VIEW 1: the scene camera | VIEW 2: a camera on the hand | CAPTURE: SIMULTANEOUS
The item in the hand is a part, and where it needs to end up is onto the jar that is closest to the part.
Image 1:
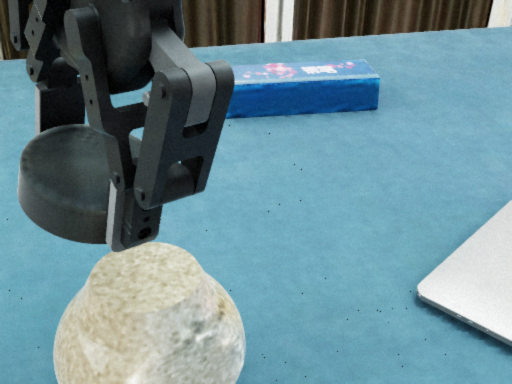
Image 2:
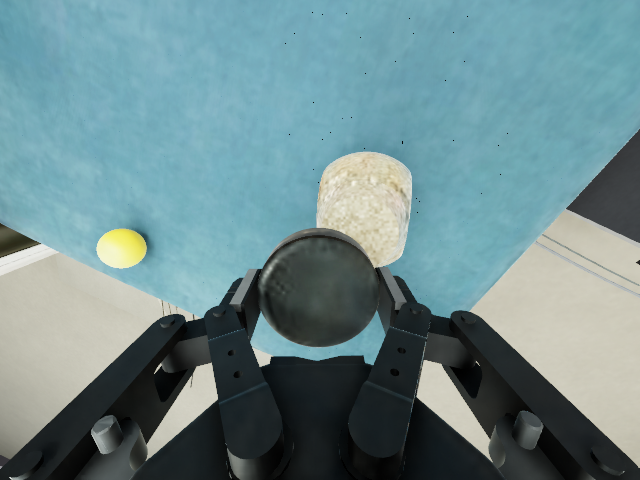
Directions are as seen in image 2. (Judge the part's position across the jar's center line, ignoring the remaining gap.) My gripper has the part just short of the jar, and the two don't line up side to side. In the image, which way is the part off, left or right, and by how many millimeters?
Left, 15.7 mm
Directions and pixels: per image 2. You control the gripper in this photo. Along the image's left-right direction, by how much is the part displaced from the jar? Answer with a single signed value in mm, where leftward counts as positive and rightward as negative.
+15.7 mm
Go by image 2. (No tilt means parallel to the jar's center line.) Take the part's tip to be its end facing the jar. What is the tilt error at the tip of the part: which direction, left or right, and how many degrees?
Left, 9.6°
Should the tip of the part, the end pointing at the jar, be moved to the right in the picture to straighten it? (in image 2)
Yes
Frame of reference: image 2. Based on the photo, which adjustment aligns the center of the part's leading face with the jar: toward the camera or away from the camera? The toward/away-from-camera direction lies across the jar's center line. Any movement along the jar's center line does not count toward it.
Toward
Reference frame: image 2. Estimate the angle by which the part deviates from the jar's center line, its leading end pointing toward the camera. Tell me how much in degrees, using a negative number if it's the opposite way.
-11.2
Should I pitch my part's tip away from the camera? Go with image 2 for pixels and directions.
No.
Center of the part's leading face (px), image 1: (91, 196)
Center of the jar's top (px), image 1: (145, 274)
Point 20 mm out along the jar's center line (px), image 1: (142, 242)
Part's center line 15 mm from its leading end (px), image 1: (95, 170)
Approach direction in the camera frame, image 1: [-0.02, 0.84, 0.54]
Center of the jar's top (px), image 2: (358, 234)
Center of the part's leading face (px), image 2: (318, 280)
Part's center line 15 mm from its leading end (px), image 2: (318, 292)
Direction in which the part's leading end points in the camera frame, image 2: [0.00, -0.28, 0.96]
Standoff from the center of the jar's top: 41.1 mm
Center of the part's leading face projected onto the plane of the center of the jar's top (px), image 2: (330, 250)
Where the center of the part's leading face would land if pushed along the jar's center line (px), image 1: (100, 264)
